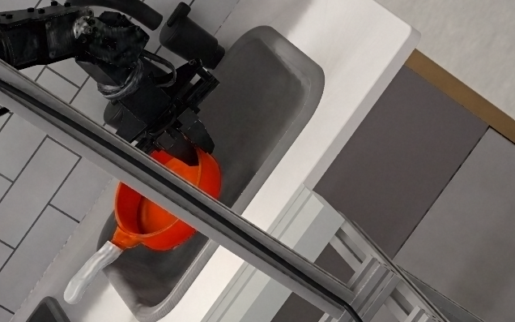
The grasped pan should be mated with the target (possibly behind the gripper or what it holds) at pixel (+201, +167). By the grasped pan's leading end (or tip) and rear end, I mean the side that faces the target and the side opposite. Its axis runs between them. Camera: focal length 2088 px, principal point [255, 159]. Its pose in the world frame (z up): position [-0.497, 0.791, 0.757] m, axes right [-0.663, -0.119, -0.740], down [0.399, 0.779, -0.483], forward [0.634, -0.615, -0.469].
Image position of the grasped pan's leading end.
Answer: [177, 199]
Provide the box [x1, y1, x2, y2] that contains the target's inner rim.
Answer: [93, 25, 319, 320]
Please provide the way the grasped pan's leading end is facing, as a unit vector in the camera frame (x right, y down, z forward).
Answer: [0.61, 0.46, 0.65]
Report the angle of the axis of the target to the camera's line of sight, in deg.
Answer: 63
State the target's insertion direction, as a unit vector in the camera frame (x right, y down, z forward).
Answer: [0.74, 0.48, 0.47]
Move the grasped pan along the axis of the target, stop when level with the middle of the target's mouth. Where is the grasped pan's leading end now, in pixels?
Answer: [187, 206]
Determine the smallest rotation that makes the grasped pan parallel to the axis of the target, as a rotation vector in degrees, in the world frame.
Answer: [7, 11, 0]
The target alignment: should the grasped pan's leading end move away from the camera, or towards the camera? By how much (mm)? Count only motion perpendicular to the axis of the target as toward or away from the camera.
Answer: 16.3 mm away
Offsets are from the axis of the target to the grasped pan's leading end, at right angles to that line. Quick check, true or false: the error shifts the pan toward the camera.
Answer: True
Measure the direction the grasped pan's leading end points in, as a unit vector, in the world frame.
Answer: [0.19, -0.11, -0.97]
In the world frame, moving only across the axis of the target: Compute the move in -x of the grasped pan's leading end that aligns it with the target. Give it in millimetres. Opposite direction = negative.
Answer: +9.4
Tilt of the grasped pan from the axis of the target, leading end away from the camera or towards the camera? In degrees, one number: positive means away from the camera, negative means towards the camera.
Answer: +13
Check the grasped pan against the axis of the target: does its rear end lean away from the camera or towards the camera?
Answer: towards
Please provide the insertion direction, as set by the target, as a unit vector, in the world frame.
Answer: [0.00, 0.00, -1.00]
